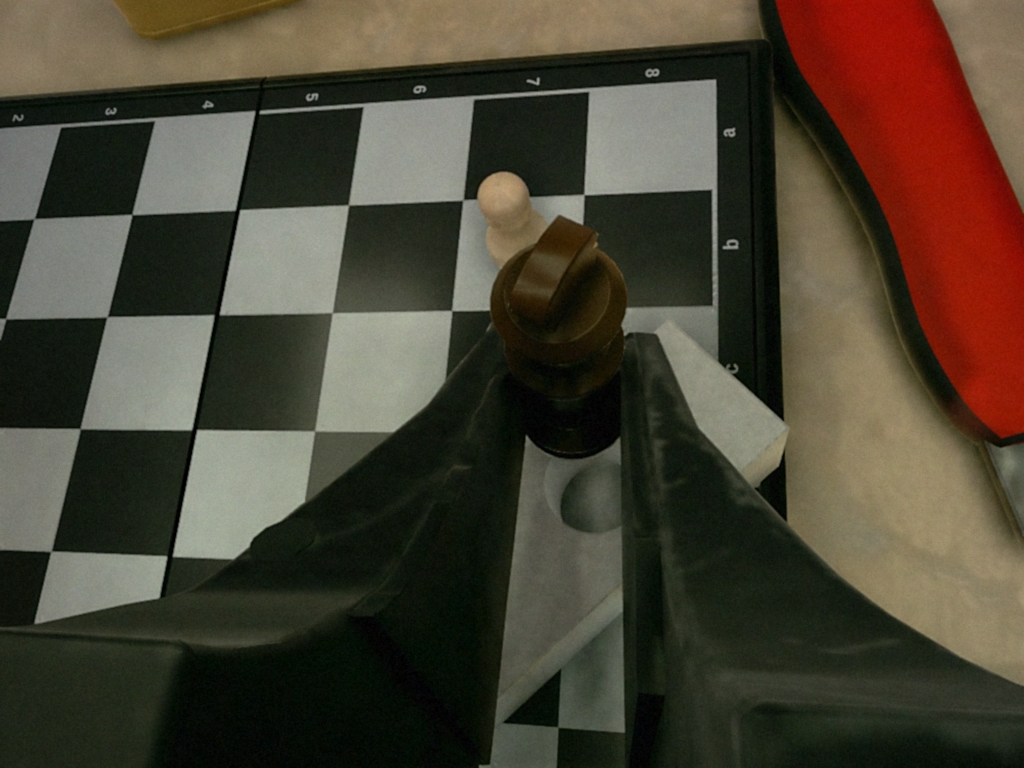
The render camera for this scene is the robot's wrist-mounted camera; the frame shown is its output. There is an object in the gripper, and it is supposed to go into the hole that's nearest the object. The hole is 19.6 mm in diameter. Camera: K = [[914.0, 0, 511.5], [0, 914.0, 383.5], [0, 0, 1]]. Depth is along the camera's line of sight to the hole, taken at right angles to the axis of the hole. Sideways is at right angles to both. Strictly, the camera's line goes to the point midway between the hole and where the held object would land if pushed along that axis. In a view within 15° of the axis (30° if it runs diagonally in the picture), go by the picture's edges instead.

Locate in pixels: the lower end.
(574, 413)

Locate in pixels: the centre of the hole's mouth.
(594, 482)

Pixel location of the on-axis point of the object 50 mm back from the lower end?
(554, 276)

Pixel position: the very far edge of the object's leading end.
(554, 368)

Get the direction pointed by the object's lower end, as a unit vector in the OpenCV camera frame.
[0.11, 0.35, 0.93]

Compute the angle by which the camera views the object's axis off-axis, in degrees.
19°

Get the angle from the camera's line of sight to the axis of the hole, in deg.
15°

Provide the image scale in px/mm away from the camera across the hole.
5.1

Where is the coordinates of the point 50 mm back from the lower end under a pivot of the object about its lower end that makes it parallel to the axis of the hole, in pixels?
(519, 280)

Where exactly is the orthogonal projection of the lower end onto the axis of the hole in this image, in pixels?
(577, 443)

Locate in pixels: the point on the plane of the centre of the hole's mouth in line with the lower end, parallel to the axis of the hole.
(591, 456)

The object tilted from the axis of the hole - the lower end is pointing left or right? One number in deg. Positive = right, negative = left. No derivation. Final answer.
-5

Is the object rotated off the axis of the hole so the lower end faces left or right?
left

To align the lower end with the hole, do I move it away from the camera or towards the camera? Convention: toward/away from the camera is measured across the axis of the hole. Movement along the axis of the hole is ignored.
towards

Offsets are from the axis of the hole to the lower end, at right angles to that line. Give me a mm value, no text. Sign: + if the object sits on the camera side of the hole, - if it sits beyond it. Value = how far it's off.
-5.0

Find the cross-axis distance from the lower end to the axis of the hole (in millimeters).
5.2 mm
